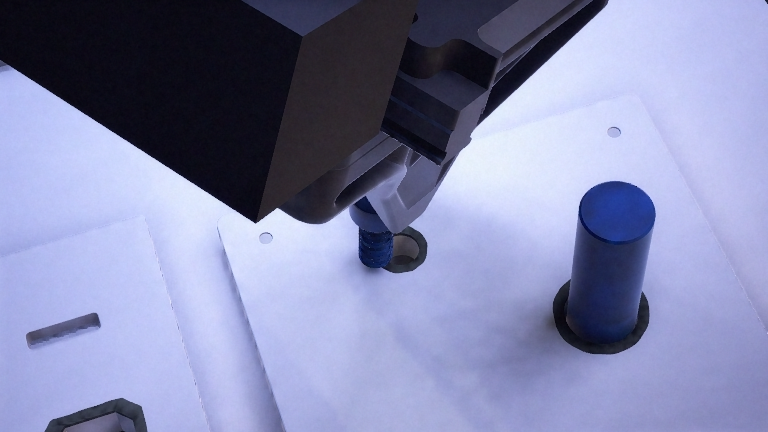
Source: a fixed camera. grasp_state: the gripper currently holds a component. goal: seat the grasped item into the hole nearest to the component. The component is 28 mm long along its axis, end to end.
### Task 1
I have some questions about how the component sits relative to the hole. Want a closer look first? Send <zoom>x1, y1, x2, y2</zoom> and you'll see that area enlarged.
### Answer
<zoom>300, 170, 460, 330</zoom>
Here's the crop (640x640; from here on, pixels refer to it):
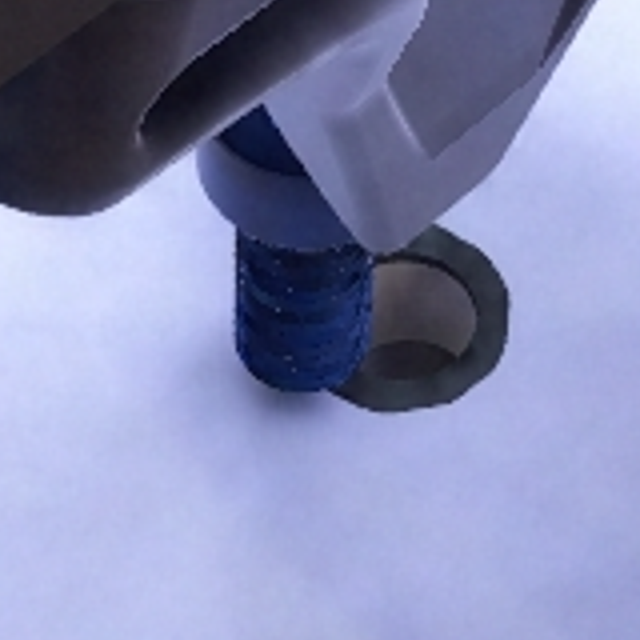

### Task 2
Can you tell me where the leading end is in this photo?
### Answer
(302, 340)

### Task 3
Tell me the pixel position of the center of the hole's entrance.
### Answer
(401, 315)

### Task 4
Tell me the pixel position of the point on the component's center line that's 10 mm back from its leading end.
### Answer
(304, 251)

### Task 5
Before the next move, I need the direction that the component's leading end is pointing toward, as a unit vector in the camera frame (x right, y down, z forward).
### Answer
[-0.02, 0.53, 0.85]

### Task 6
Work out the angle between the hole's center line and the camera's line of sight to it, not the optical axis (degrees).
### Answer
32°

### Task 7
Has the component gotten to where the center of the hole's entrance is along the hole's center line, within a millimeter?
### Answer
yes

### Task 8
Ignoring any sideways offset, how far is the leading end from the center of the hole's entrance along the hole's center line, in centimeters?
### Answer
0.07 cm

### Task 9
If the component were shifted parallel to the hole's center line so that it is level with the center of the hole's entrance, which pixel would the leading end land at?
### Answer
(302, 346)

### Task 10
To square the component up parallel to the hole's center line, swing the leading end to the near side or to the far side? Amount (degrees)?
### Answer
near side, 1°

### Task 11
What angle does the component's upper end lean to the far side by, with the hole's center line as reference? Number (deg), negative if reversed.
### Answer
-1

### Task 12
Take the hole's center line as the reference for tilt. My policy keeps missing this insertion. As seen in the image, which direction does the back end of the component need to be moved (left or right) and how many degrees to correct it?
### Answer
Left, 3 degrees

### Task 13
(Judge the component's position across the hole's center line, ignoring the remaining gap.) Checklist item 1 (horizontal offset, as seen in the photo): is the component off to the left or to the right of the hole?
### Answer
Left

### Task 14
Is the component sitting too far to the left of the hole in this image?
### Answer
Yes

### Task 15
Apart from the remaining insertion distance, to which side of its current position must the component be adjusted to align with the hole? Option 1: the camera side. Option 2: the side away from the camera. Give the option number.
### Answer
2

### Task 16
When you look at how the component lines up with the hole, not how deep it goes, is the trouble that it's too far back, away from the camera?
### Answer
No

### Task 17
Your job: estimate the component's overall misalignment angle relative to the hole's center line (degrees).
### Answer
4°
